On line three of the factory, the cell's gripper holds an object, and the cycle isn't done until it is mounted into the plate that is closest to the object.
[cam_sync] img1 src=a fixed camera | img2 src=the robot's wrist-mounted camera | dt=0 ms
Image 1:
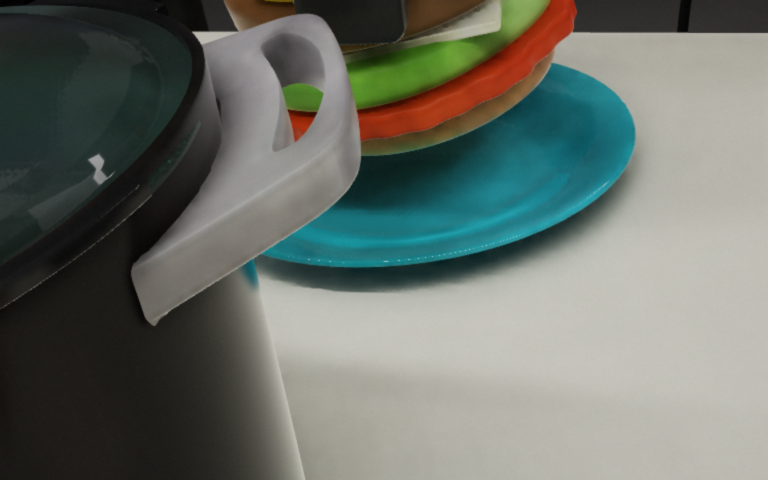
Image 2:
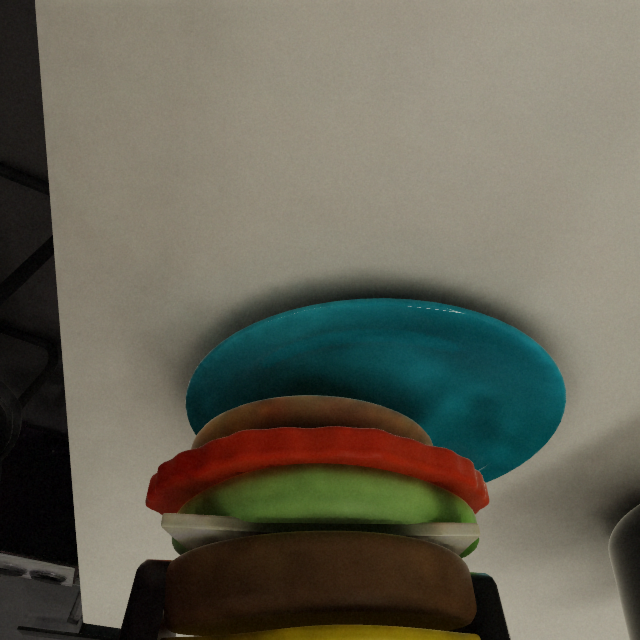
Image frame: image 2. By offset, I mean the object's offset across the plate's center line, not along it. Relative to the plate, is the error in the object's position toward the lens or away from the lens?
Toward the lens
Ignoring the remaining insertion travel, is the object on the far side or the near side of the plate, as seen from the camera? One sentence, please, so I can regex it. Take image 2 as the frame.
It is on the near side.
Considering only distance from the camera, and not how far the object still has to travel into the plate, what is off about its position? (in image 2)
It is too close to the camera
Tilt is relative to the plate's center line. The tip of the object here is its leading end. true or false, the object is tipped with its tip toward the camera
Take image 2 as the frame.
true
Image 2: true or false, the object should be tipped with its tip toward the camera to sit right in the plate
false
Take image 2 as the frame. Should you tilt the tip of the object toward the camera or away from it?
away
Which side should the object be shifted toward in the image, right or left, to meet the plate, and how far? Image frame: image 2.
Right, 16 mm
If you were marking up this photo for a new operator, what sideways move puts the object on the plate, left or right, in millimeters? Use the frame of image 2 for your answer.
Right, 16 mm
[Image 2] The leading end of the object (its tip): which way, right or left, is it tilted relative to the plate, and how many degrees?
Left, 5°
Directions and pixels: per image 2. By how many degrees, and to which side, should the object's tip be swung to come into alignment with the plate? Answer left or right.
5 degrees, right
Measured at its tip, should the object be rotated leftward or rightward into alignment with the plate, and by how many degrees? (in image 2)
Rightward, 5°
